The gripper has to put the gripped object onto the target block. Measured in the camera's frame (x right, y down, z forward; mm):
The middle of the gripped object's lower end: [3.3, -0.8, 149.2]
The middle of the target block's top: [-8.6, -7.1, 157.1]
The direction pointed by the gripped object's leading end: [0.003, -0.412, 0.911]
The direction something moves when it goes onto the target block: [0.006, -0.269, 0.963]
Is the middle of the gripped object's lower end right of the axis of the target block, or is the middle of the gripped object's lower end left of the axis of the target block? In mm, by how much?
12 mm right
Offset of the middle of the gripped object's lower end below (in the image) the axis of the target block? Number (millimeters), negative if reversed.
+4
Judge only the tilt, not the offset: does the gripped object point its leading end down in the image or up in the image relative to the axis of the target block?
up
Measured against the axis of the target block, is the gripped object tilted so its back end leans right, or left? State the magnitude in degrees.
0°
